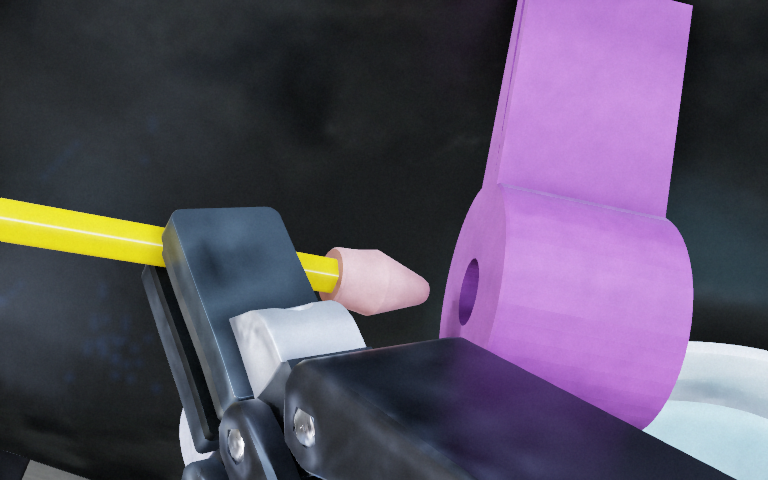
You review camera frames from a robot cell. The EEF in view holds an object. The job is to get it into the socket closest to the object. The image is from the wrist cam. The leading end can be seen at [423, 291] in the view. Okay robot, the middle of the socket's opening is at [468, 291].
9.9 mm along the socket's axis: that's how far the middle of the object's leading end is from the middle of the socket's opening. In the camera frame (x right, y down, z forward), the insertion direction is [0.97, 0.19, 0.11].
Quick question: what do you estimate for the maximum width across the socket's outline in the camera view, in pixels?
69
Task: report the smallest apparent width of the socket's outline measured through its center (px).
16
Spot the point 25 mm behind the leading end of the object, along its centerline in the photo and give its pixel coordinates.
[317, 273]
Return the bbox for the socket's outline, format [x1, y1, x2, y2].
[458, 258, 478, 325]
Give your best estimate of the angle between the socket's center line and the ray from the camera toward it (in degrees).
76
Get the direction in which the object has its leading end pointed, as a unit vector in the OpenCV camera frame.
[0.86, 0.17, 0.48]
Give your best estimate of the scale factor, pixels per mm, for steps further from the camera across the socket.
1.1
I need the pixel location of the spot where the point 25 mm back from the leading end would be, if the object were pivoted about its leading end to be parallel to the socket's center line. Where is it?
[307, 269]
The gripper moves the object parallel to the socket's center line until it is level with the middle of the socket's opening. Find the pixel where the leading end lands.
[467, 299]
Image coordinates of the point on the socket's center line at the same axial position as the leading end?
[424, 283]
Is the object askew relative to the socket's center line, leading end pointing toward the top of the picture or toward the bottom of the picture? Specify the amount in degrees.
1° up
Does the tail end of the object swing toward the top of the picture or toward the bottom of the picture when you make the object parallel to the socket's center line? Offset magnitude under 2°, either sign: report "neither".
neither
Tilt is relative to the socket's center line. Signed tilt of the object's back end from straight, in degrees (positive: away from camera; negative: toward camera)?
-22°
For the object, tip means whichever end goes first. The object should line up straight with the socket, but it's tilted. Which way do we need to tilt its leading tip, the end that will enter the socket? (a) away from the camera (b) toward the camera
b
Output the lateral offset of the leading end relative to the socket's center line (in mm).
1.9
